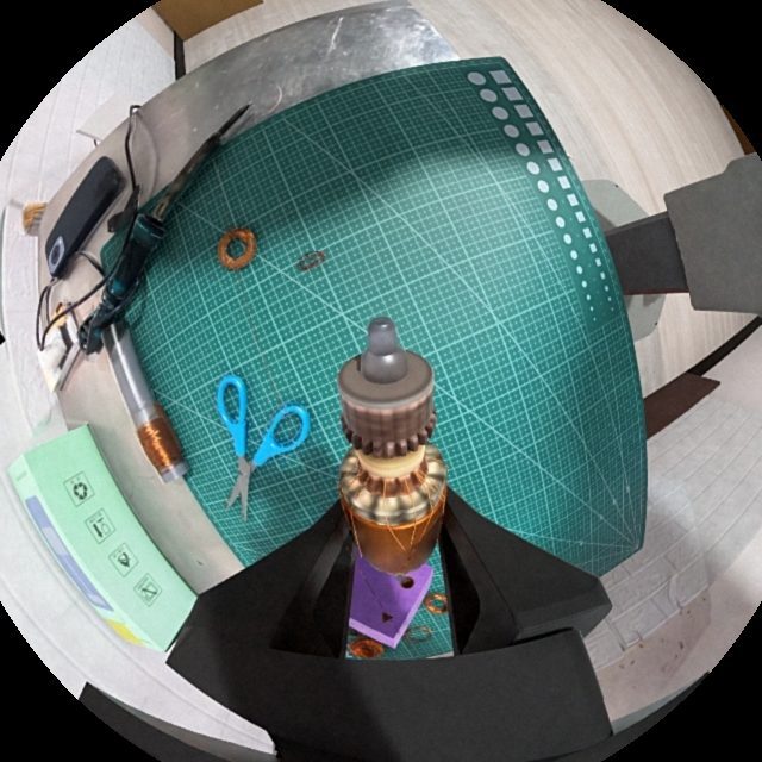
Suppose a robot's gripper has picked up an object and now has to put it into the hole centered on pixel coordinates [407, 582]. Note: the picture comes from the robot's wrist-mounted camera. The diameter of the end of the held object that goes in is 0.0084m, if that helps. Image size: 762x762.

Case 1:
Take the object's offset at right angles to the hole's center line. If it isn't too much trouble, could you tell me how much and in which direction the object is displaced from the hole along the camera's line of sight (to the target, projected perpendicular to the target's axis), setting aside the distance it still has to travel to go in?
11 mm toward the camera
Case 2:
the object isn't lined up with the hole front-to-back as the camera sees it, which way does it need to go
back, away from the camera
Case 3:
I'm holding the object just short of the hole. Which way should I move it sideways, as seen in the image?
Right.
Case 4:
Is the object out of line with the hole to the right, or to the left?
left
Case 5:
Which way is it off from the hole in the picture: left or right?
Left
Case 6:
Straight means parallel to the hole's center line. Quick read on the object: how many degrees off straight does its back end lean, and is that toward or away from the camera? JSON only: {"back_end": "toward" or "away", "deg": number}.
{"back_end": "toward", "deg": 8}
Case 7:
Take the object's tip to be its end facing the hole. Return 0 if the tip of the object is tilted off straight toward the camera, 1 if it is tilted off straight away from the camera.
1
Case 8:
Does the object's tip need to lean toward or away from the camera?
It needs to lean toward the camera.
